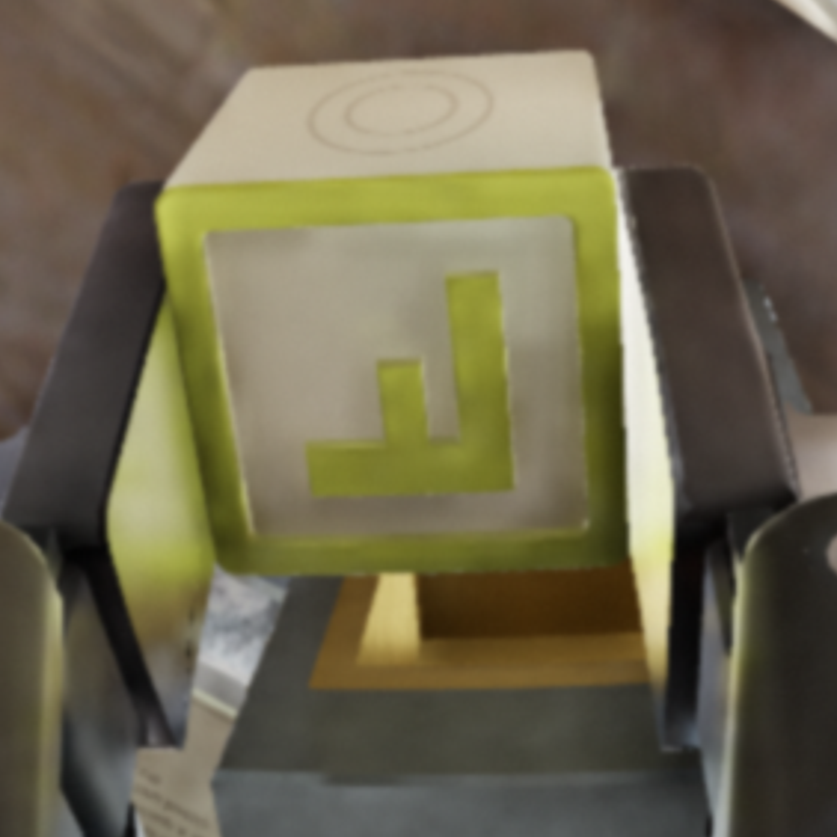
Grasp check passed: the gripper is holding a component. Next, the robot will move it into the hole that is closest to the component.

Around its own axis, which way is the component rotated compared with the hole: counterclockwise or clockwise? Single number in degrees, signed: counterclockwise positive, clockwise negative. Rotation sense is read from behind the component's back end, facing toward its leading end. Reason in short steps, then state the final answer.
Across its leading end, its midline runs from [255, 465] to [618, 455]
Matched to the hole, that would run from [256, 463] to [618, 458]
So it's rolled about 2° counterclockwise
Final answer: +2
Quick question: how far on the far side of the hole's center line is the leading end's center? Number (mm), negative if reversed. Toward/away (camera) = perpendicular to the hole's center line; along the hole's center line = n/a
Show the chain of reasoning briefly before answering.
Leading end at [434, 462], hole at [560, 560]
Gap along the axis ≈ 11.4 mm
Pushed straight in, it lands at [445, 587]
Its miss has a component of 19.5 px toward the camera
Scale that way ≈ 5.79 px/mm
Offset = 19.5 / 5.79 = 3.4 mm
Final answer: -3.4
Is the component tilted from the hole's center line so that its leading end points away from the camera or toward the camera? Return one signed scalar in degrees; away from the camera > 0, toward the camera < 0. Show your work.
Leading end at [434, 462]
20 mm back along its center line: [415, 226]
If it were straight, that would be at [415, 217]
The difference has a component of 7.4 px toward the camera
At about 3.46 px/mm, that's 7.4 / 3.46 = 2.1 mm
Its back end leans asin(2.1 / 20) = 6° that way, so its leading end points away from the camera
Final answer: +6
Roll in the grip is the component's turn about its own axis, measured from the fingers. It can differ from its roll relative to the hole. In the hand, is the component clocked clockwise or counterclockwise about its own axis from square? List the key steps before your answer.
Across its leading end, its midline runs from [255, 465] to [618, 455]
Square in the fingers, that would run from [254, 470] to [617, 451]
So it's rolled about 3° clockwise
Final answer: clockwise
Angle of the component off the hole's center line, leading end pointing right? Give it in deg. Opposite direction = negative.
0
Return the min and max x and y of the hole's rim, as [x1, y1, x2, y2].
[355, 471, 759, 665]
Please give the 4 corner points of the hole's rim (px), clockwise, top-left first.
[405, 484], [721, 471], [759, 653], [355, 665]
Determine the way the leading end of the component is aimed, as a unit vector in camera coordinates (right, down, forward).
[0.07, 0.96, 0.28]
